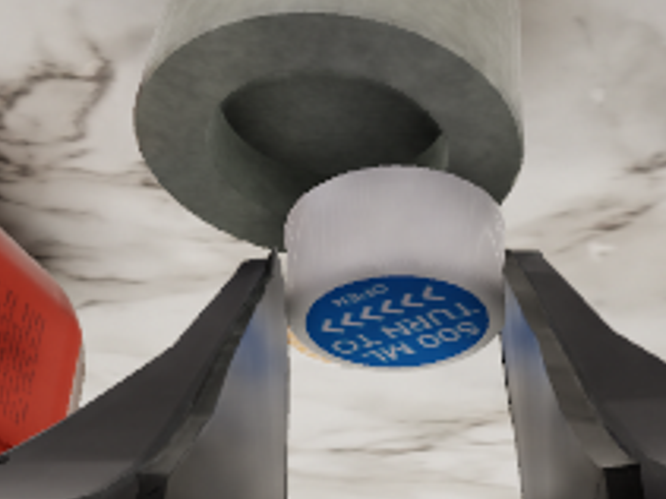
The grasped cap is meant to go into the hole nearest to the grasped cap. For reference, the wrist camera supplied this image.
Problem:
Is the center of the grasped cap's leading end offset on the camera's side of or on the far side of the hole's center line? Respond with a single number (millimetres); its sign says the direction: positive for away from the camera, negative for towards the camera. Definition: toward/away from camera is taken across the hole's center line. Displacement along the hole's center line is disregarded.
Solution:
13.6
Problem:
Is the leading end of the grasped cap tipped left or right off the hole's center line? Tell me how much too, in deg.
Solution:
left, 4°
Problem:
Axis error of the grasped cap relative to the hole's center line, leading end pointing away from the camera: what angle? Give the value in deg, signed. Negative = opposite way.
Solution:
1
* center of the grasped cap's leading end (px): (395, 233)
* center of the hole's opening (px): (326, 154)
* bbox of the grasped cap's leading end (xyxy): [284, 164, 504, 291]
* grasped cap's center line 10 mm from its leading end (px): (396, 293)
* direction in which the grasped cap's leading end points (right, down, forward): [-0.03, -0.76, 0.65]
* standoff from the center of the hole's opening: 2.2 mm
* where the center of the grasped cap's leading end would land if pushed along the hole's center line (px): (396, 220)
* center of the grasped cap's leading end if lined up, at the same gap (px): (324, 167)
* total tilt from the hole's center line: 4°
